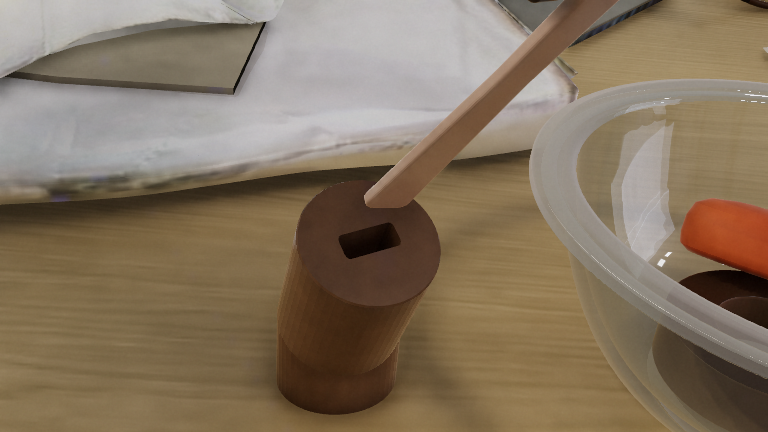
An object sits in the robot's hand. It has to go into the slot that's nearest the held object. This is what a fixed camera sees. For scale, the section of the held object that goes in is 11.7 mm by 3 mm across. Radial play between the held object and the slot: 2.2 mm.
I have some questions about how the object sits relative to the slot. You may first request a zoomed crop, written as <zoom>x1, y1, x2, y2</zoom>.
<zoom>270, 80, 520, 330</zoom>
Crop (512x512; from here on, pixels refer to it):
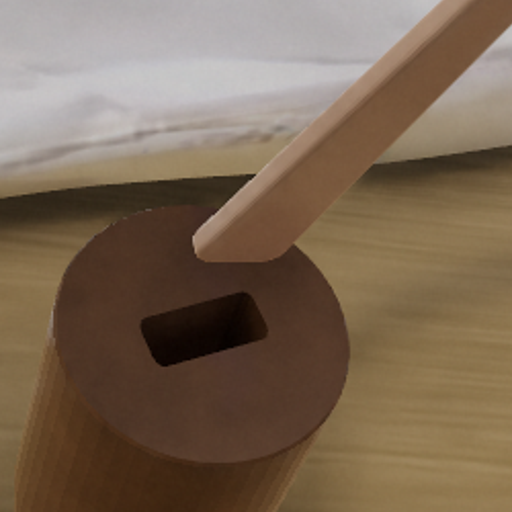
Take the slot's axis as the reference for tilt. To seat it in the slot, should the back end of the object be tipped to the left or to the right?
left
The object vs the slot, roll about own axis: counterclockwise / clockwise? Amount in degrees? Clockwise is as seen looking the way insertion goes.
Clockwise, 11 deg
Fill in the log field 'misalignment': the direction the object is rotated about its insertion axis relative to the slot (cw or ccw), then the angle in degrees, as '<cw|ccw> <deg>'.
cw 11
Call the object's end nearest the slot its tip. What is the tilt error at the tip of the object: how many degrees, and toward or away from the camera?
2° away from the camera
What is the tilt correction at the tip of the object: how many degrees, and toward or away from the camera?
2° toward the camera
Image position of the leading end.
(229, 252)
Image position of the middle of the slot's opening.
(204, 328)
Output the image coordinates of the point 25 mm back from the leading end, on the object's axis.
(326, 158)
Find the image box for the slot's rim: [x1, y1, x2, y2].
[136, 289, 272, 369]
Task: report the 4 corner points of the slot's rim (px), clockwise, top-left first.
(136, 320), (249, 289), (272, 336), (158, 369)
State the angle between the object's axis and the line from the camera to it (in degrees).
36 deg
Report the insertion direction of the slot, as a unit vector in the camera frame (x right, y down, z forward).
[-0.21, 0.53, 0.82]
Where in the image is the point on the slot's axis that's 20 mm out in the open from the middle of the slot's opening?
(237, 243)
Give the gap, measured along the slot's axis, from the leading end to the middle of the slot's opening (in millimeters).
17 mm
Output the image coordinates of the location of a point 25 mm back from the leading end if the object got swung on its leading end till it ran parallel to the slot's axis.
(278, 128)
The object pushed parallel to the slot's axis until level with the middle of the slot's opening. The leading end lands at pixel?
(202, 323)
